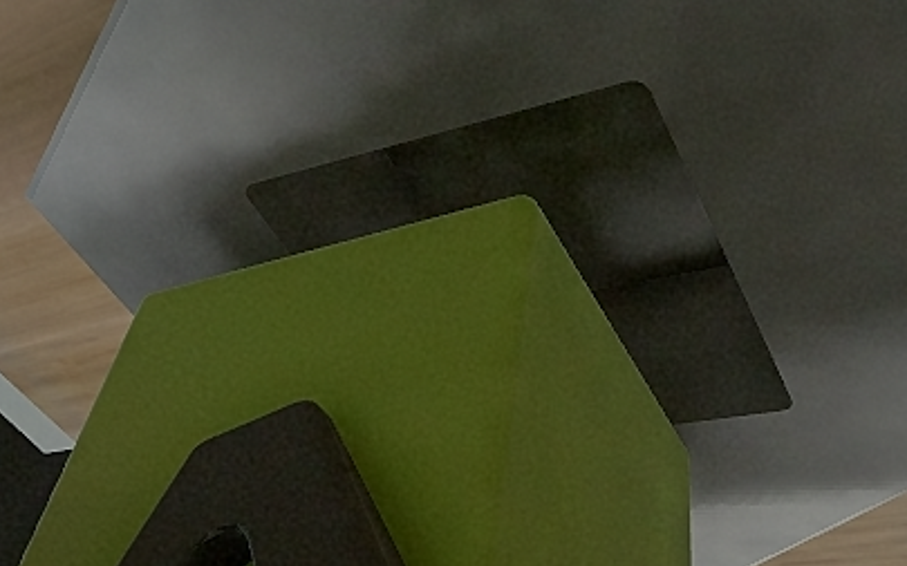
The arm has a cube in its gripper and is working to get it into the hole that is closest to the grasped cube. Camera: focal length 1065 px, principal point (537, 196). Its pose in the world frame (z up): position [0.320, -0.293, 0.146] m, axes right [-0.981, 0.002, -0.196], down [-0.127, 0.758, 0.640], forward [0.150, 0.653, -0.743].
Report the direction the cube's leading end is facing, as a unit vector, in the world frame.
[0.11, -0.06, -0.99]
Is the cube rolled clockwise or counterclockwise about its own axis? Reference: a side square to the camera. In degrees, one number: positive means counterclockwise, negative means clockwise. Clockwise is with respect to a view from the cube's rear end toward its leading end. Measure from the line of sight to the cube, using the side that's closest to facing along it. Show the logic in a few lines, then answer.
Across its leading end, its midline runs from (262, 410) to (622, 335)
Square to the camera, that would run from (226, 338) to (629, 412)
So it's rolled about 35° counterclockwise
So: +35
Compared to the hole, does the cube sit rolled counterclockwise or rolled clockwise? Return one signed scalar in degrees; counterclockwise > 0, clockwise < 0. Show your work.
Across its leading end, its midline runs from (262, 410) to (622, 335)
Matched to the hole, that would run from (265, 413) to (620, 332)
So it's rolled about 1° clockwise
So: -1
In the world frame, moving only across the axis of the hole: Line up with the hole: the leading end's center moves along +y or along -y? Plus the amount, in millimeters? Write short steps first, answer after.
Move right ≈ 9.1 mm, along [-0.97, 0.24, 0.00]
Move farther from the camera ≈ -12.4 mm, along [0.24, 0.97, 0.00]
y: 9.1 × 0.24 + -12.4 × 0.97 = -9.8 mm
So: -y, 9.8 mm
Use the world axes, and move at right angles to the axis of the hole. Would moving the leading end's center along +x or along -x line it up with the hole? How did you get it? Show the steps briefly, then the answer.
Move right ≈ 9.1 mm, along [-0.97, 0.24, 0.00]
Move farther from the camera ≈ -12.4 mm, along [0.24, 0.97, 0.00]
x: 9.1 × -0.97 + -12.4 × 0.24 = -11.8 mm
So: -x
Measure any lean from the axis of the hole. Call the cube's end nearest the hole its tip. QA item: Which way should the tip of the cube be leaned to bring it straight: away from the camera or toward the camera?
The tip should be leaned 2° away from the camera.
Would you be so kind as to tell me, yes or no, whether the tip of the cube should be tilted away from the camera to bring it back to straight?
Yes
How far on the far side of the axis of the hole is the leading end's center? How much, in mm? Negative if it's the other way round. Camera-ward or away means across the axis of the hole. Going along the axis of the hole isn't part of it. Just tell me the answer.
+12.4
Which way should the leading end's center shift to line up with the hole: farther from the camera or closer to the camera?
Closer
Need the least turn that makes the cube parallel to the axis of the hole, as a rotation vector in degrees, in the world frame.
[3, 6, 0]
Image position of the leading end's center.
(430, 375)
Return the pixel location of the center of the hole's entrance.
(524, 300)
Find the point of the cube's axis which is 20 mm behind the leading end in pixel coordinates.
(405, 505)
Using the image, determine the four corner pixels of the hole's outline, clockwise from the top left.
(239, 187), (644, 76), (796, 409), (442, 453)
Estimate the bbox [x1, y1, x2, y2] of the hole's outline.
[239, 76, 796, 453]
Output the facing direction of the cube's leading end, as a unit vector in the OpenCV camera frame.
[0.09, -0.69, 0.72]
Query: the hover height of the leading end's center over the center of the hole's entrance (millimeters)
7.4 mm
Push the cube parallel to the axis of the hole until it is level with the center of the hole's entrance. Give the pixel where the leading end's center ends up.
(444, 336)
